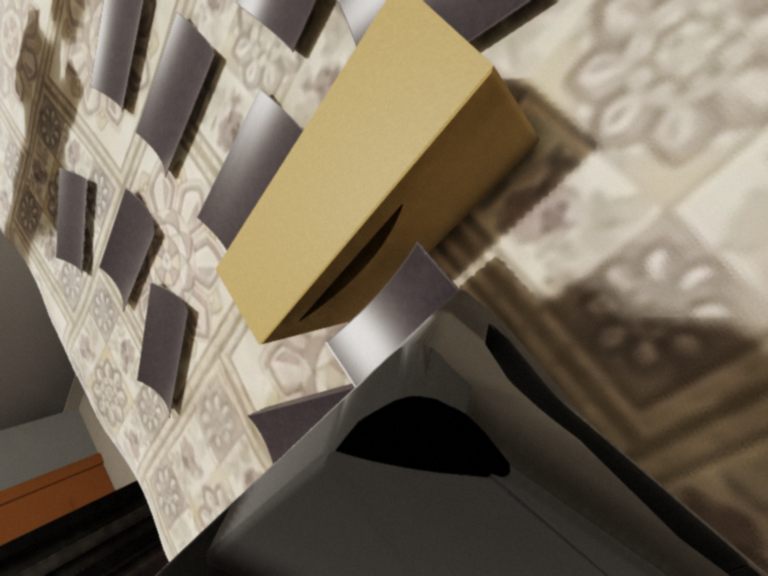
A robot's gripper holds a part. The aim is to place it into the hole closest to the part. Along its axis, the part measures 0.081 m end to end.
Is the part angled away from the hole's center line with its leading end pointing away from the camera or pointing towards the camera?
Away
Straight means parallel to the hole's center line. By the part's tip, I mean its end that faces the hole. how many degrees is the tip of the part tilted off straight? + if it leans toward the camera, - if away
-2°
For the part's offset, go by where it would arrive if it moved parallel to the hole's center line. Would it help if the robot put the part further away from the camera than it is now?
No
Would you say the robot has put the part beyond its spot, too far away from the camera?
Yes
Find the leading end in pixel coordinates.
[372, 295]
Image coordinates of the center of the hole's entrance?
[354, 268]
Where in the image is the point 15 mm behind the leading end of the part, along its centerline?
[400, 332]
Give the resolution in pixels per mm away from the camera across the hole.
1.2
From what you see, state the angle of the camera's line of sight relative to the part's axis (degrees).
71°
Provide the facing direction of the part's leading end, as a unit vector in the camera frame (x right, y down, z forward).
[-0.58, -0.75, 0.32]
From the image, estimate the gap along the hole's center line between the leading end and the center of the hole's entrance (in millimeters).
8.5 mm
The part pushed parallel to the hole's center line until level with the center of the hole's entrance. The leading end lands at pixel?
[357, 275]
